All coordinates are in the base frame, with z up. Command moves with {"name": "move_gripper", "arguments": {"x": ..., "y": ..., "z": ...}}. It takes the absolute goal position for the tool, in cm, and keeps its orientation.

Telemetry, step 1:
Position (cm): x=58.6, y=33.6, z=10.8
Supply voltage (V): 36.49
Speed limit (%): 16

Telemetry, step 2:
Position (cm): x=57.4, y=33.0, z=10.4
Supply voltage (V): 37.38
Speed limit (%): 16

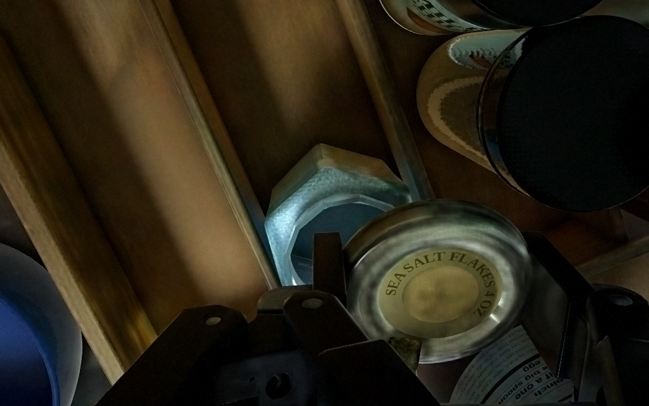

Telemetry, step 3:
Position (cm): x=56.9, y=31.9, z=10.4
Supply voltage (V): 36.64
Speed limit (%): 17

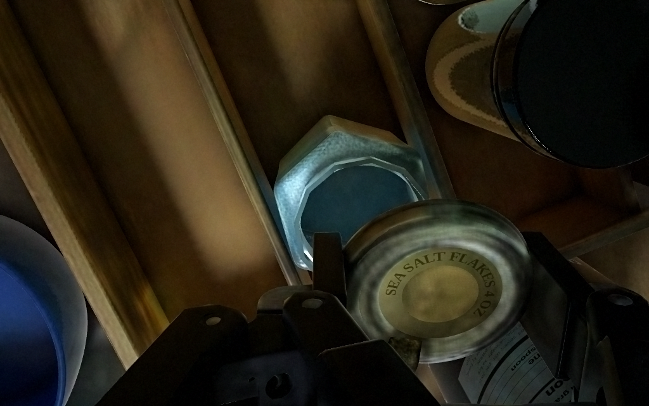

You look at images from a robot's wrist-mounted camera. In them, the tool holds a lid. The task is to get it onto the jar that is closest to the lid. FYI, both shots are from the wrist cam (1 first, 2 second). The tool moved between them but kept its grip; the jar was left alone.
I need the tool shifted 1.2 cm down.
{"name": "move_gripper", "arguments": {"x": 56.9, "y": 31.9, "z": 9.2}}
